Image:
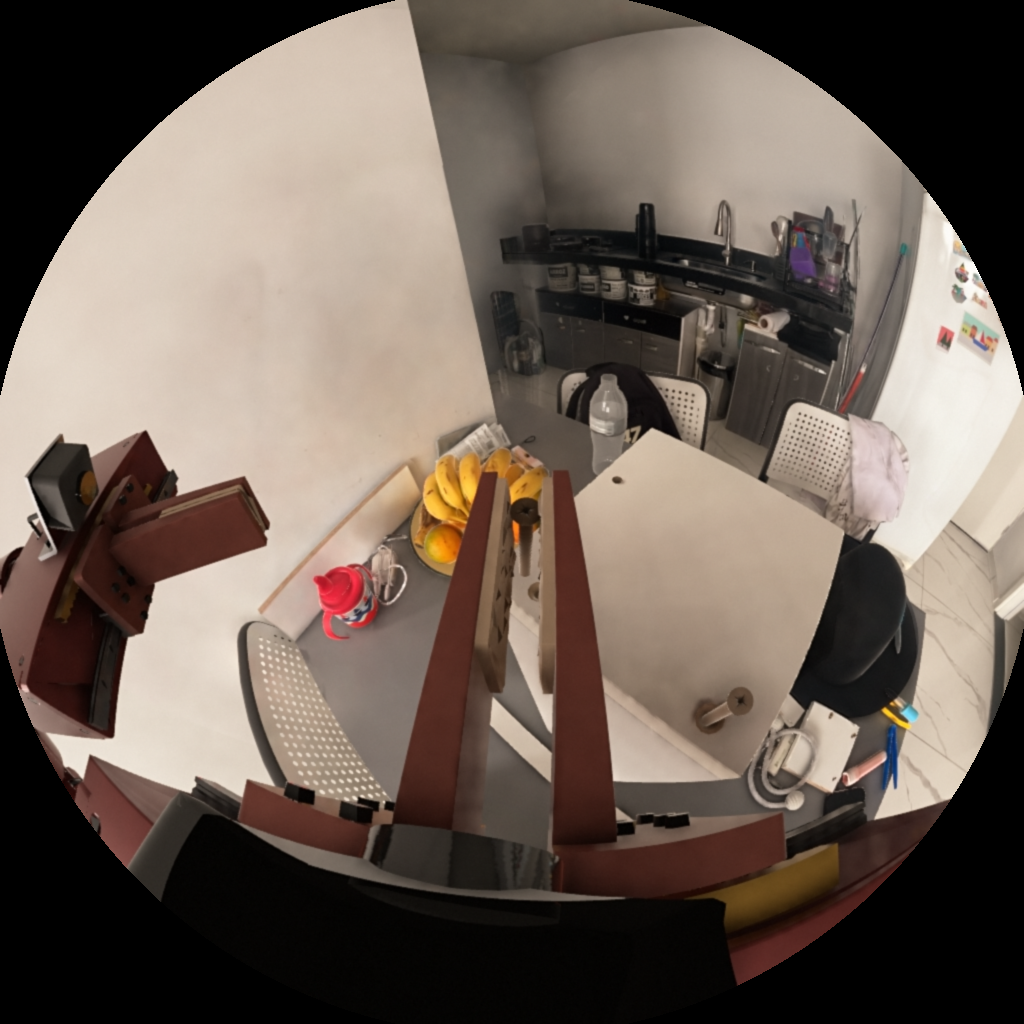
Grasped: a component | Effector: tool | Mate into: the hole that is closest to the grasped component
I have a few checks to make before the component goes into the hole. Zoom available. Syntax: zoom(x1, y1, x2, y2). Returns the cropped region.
zoom(450, 500, 610, 660)
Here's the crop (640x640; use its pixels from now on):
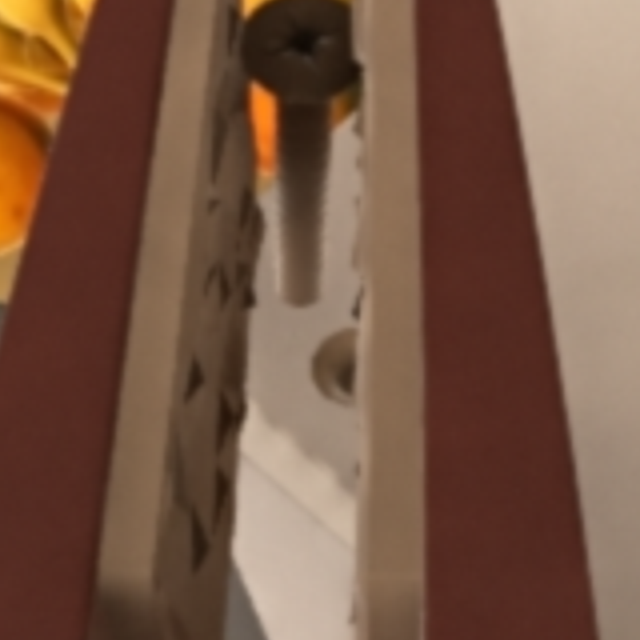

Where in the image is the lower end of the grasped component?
(299, 311)

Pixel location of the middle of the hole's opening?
(356, 366)

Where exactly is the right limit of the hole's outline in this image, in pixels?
(394, 358)

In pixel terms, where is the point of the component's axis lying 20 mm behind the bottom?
(302, 187)

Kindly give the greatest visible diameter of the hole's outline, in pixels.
77

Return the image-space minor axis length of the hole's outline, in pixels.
66

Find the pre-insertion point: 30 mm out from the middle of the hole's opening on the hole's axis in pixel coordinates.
(317, 147)

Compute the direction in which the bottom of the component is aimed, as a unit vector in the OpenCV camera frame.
[0.02, 0.56, 0.83]

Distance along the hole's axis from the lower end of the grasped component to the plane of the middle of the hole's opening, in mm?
13.2 mm

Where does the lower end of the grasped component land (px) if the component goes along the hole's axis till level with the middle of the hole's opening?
(318, 393)

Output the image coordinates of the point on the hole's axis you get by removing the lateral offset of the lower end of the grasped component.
(341, 282)

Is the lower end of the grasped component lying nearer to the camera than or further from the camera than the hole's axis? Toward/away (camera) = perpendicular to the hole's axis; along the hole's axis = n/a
nearer

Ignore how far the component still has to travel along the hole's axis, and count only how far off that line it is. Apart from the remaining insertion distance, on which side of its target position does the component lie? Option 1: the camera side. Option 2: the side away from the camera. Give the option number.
1

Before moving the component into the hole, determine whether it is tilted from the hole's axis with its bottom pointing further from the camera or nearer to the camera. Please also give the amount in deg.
9.5 deg further

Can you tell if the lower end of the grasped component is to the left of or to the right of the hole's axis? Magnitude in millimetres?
3.6 mm left

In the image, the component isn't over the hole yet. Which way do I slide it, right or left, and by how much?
Right, 3.6 mm

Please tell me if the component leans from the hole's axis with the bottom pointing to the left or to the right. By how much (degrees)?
5.6 deg left

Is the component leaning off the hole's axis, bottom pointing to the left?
yes

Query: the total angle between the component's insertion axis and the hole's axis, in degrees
11.0
